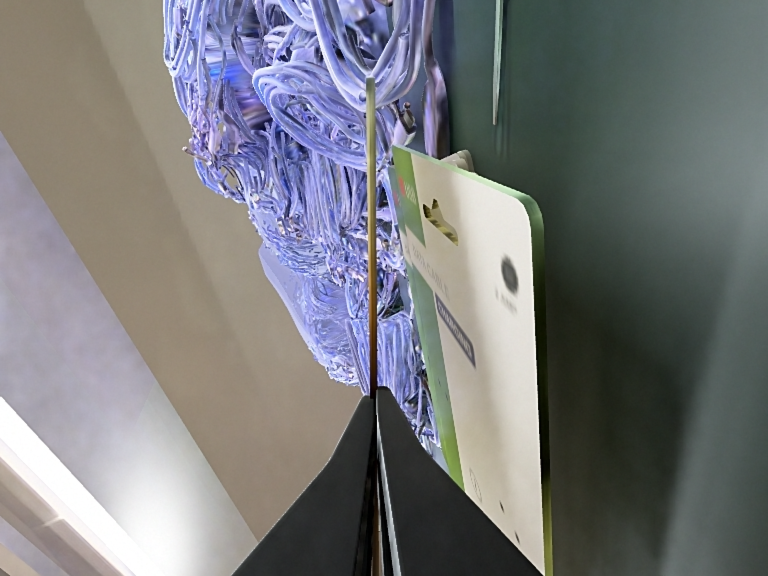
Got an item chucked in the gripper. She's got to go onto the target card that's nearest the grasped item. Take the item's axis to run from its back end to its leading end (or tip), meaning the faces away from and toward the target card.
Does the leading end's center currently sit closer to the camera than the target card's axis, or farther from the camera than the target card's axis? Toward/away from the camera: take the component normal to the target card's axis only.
farther
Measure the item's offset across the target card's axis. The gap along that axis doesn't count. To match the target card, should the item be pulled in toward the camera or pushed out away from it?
Pulled in
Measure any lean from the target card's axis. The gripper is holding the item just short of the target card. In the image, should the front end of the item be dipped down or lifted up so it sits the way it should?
up
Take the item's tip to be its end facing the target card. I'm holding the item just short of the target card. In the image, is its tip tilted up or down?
Down
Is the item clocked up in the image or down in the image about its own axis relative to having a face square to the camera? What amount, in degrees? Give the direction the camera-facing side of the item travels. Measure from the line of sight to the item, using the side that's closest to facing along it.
down, 25°
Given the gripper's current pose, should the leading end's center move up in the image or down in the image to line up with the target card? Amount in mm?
down, 30.1 mm
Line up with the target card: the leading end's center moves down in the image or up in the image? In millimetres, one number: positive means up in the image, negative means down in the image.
-30.1
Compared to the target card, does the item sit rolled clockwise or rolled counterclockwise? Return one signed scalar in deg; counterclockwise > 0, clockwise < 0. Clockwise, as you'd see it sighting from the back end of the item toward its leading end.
10
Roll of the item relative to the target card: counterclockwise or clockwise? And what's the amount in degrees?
counterclockwise, 10°
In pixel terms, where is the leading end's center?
[375, 362]
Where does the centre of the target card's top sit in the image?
[466, 423]
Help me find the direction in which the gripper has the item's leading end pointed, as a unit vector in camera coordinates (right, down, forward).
[1.00, -0.01, 0.03]
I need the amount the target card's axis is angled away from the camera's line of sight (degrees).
79°
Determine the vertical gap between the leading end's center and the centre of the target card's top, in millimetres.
25.6 mm
